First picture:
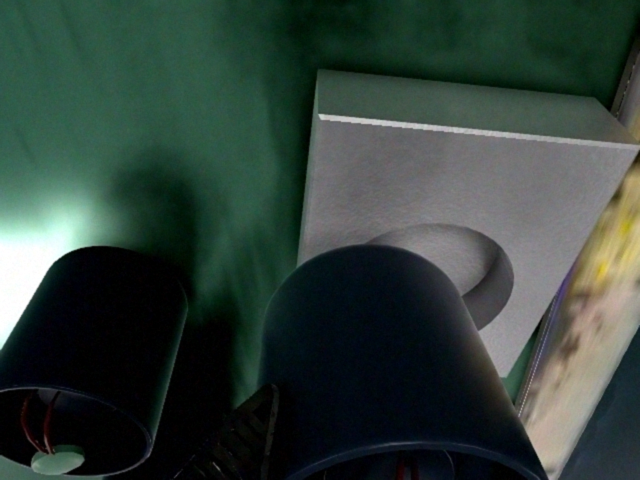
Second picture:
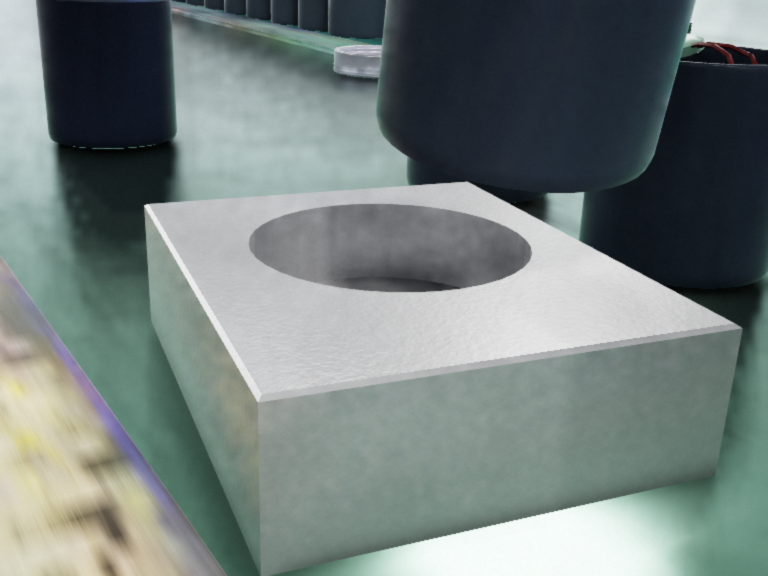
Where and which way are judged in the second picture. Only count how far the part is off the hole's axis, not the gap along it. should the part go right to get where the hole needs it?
no
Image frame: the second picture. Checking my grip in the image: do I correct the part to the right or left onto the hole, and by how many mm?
Left, 26.5 mm
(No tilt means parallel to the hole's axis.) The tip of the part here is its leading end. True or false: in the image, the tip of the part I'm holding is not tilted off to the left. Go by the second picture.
False
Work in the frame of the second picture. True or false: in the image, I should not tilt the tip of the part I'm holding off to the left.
True
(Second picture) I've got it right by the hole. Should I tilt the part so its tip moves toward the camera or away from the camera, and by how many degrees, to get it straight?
Tip toward the camera, 10°
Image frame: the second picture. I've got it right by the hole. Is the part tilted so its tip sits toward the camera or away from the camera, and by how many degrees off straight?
Tip away from the camera, 10°
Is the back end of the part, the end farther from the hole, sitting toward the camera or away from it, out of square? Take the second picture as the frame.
Toward the camera
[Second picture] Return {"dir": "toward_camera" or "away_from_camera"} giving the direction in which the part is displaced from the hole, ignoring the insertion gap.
{"dir": "away_from_camera"}
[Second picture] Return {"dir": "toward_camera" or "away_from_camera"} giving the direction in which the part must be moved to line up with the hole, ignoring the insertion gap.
{"dir": "toward_camera"}
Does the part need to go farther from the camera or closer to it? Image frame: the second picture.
Closer to the camera, by 3.3 mm.
